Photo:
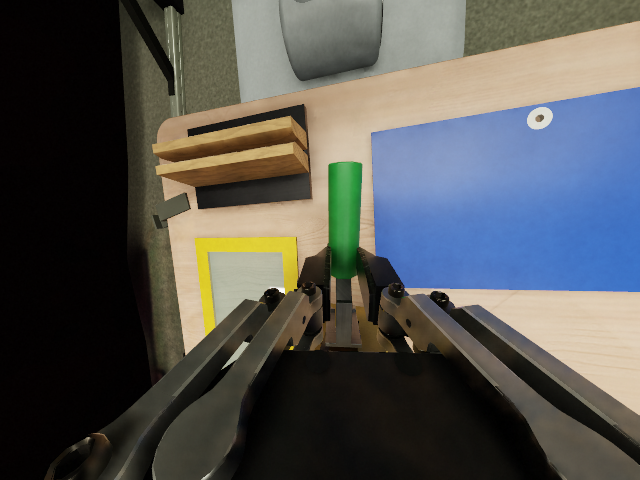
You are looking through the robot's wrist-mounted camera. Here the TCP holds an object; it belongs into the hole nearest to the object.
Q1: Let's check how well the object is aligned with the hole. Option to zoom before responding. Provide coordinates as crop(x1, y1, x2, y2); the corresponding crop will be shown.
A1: crop(170, 100, 490, 420)
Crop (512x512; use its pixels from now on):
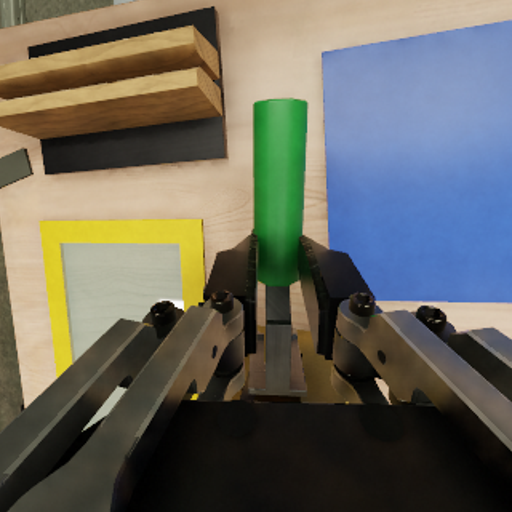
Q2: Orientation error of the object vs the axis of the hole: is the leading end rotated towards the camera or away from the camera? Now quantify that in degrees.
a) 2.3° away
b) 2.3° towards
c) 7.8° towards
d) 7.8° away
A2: d
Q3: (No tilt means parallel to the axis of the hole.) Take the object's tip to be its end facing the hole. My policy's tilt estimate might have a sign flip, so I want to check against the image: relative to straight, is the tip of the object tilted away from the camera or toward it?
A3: The tip is tilted away from the camera.
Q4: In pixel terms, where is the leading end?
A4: (275, 360)
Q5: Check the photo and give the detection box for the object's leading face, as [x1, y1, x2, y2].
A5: [248, 333, 307, 397]
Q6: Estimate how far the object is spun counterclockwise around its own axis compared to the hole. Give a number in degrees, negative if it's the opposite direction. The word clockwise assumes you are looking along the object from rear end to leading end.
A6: +9.0
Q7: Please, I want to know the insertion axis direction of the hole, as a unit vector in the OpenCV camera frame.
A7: [0.00, 0.99, 0.12]
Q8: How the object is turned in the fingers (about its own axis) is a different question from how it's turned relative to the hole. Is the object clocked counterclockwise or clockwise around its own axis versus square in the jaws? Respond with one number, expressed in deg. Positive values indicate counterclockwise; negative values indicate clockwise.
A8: 0.0
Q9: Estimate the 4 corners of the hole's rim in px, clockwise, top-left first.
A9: (256, 347), (302, 353), (300, 410), (239, 400)
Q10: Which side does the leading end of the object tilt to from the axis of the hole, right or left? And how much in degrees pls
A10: 0.0°
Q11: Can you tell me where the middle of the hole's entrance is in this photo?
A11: (274, 373)
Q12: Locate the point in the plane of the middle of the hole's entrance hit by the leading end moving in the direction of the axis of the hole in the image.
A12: (274, 373)
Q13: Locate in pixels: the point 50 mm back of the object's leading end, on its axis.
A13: (277, 262)
